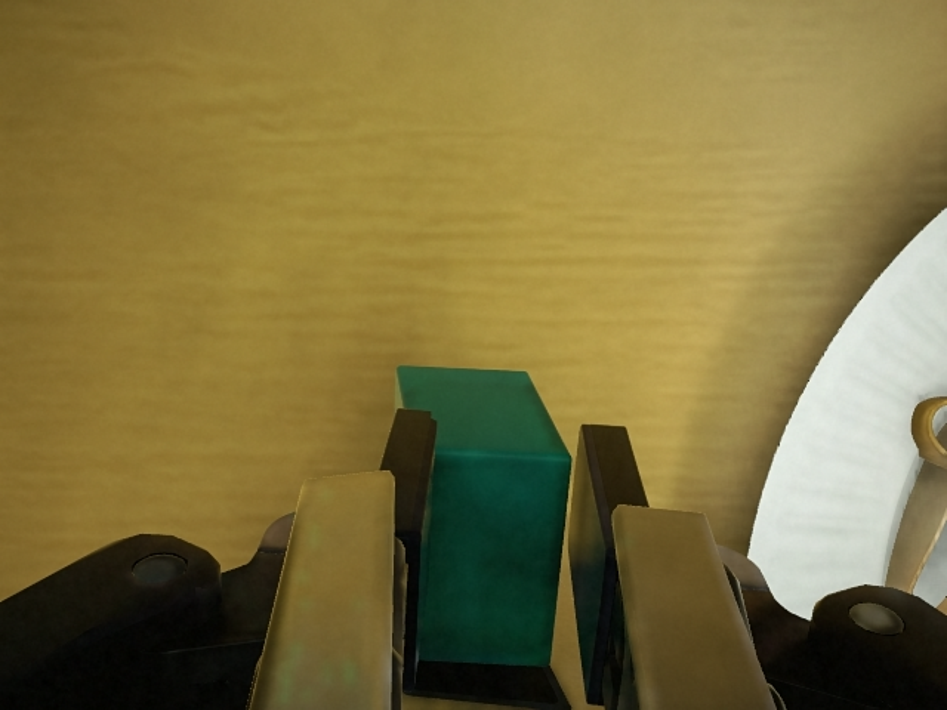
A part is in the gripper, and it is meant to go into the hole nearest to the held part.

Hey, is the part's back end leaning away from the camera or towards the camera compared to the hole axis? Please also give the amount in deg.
14° towards

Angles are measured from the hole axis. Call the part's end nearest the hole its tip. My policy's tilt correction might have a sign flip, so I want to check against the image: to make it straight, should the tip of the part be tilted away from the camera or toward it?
The tip should be tilted toward the camera.

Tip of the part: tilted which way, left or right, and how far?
3° to the right

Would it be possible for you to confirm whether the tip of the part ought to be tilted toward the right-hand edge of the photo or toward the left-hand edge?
It ought to be tilted toward the left-hand edge.

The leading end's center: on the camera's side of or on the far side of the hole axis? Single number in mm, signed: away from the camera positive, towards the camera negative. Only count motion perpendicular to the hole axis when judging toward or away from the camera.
-6.0

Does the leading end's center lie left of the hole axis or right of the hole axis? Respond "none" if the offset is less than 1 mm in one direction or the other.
Left

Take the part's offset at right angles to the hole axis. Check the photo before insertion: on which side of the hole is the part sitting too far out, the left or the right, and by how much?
The left, 1.9 mm
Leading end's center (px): (462, 602)
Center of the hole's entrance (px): (469, 650)
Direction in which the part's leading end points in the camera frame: [-0.03, 0.93, 0.36]
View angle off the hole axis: 66°
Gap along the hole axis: 10.7 mm
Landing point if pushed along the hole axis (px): (456, 665)
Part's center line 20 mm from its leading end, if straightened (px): (475, 481)
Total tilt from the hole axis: 14°
